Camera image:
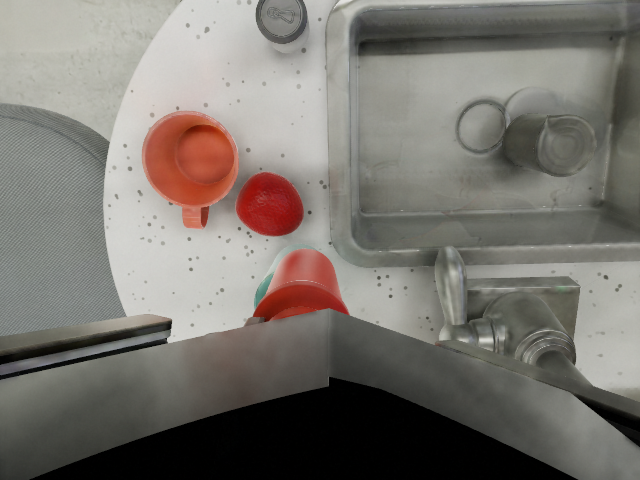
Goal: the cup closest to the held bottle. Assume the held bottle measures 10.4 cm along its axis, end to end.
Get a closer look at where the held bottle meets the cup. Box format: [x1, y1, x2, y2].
[150, 110, 450, 410]
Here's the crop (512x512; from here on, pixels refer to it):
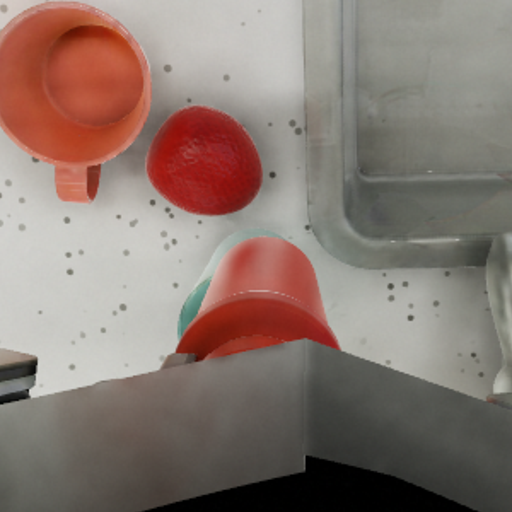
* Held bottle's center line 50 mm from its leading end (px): (260, 344)
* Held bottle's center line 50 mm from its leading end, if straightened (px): (257, 358)

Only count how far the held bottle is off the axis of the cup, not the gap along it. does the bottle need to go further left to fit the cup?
yes

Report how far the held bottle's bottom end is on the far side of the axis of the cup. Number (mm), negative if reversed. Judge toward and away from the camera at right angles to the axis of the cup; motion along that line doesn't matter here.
-30
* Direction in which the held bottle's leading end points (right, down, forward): [-0.01, -0.20, 0.98]
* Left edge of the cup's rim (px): (180, 325)
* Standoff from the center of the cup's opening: 31 mm
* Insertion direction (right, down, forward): [0.01, -0.28, 0.96]
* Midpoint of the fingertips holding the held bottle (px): (255, 408)
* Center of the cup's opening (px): (246, 333)
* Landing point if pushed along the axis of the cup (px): (268, 253)
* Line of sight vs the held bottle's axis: 16 deg
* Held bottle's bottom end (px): (265, 285)
